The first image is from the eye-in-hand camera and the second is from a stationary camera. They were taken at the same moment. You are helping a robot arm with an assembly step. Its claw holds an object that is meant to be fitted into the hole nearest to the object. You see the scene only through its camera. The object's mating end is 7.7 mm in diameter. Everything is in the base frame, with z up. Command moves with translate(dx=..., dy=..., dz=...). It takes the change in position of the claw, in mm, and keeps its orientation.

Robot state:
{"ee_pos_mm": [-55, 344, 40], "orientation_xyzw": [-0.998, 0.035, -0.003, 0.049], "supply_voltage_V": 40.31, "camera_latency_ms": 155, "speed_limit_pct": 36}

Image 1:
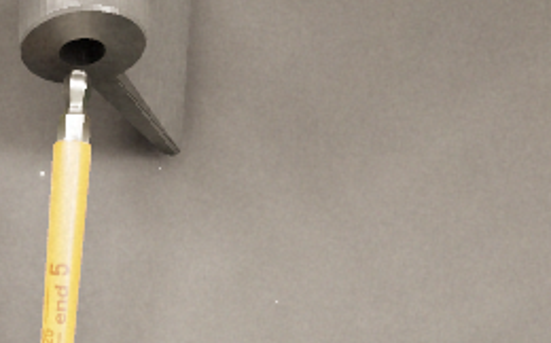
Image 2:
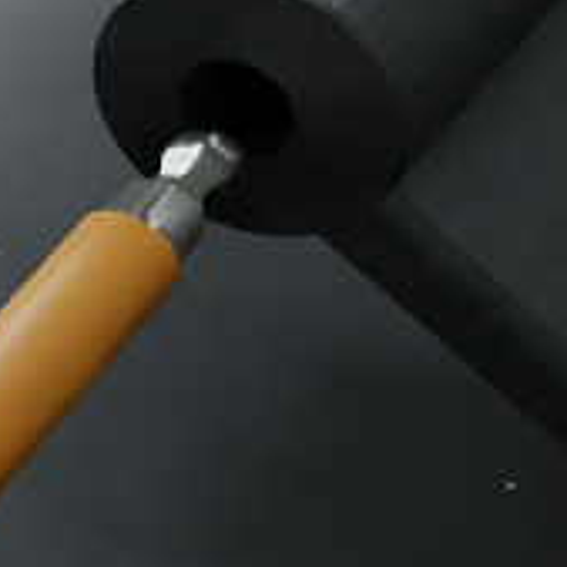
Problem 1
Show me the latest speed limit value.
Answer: 36%

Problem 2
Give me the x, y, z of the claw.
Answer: [-55, 344, 40]
